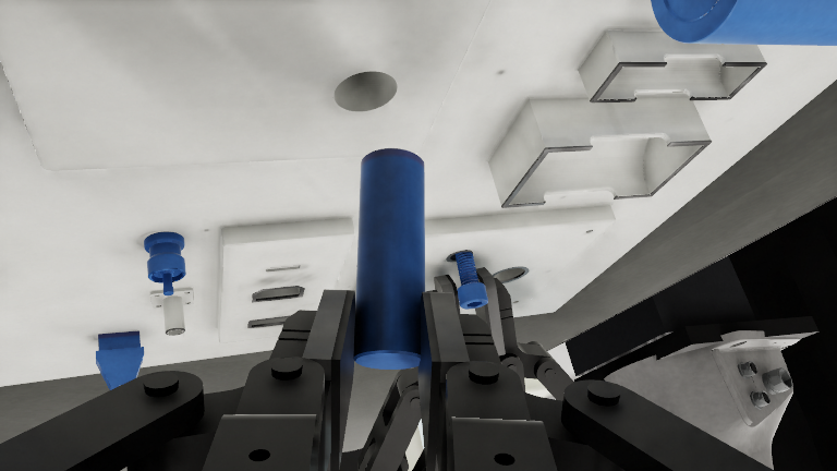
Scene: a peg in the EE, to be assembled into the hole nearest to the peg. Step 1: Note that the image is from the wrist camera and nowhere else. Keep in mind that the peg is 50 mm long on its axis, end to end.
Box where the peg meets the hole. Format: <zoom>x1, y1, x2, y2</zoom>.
<zoom>150, 0, 600, 450</zoom>
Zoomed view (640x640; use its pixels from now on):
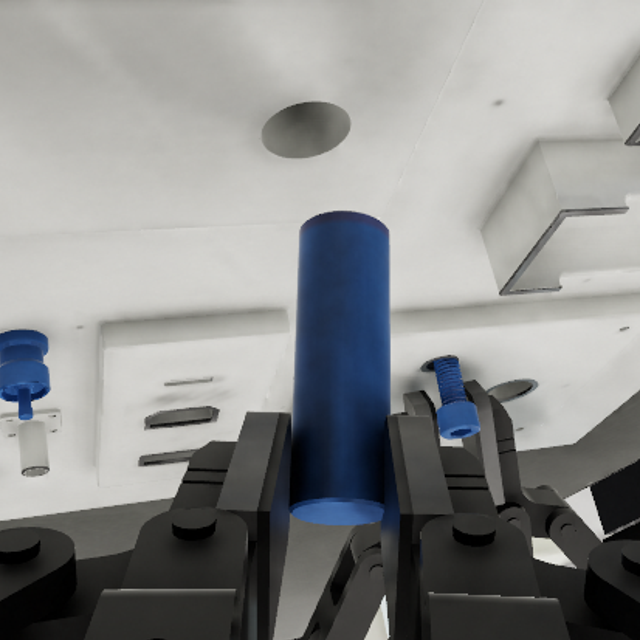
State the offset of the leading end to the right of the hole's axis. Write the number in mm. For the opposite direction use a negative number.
2.5
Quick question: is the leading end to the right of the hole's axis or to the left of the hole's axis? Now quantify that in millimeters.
2.5 mm right
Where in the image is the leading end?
(344, 232)
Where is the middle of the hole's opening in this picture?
(306, 131)
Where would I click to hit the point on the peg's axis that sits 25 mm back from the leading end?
(341, 363)
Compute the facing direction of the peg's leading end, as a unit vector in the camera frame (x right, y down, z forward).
[0.00, -0.92, 0.40]
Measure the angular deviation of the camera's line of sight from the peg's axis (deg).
60
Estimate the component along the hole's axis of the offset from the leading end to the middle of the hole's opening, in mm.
22.6
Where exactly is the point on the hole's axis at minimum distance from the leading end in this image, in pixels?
(330, 235)
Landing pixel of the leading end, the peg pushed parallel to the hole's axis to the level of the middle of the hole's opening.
(319, 128)
